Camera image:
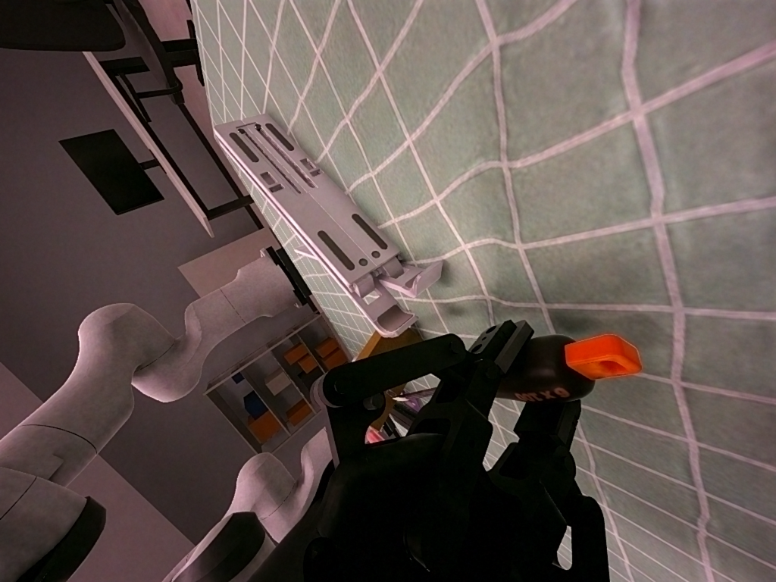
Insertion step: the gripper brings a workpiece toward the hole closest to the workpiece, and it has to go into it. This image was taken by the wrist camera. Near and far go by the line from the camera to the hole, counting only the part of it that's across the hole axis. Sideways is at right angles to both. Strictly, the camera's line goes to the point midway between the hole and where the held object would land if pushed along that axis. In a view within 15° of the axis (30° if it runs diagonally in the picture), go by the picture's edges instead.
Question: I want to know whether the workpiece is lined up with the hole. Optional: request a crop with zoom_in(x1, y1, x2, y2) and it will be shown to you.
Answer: zoom_in(360, 340, 460, 440)
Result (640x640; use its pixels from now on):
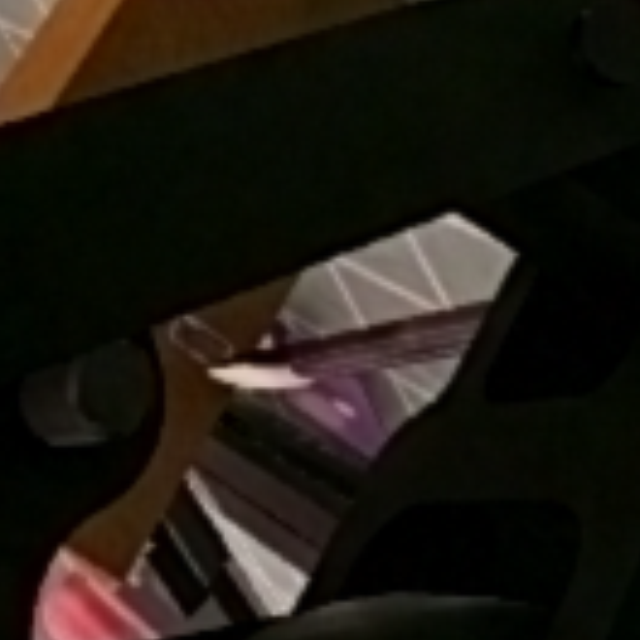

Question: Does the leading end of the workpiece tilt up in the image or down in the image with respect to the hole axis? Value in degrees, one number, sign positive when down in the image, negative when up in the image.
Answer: 17

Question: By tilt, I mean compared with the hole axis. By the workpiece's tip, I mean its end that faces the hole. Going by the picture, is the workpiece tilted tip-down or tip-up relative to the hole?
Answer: tip-down

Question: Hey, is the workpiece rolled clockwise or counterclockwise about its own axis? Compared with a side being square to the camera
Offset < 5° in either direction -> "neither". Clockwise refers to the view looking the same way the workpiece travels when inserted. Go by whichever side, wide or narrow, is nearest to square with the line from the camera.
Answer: clockwise

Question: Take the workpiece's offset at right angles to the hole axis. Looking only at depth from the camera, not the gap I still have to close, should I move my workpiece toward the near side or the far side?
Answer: Toward the near side.

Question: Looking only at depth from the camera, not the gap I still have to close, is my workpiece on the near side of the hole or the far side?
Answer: It's on the far side.

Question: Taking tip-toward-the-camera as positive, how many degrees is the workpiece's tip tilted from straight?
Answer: -15 degrees
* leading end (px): (226, 377)
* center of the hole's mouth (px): (201, 341)
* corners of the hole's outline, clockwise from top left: (184, 313), (230, 347), (217, 369), (170, 336)
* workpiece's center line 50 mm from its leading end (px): (396, 343)
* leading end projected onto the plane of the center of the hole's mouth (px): (201, 362)
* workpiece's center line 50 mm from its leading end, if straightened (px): (426, 504)
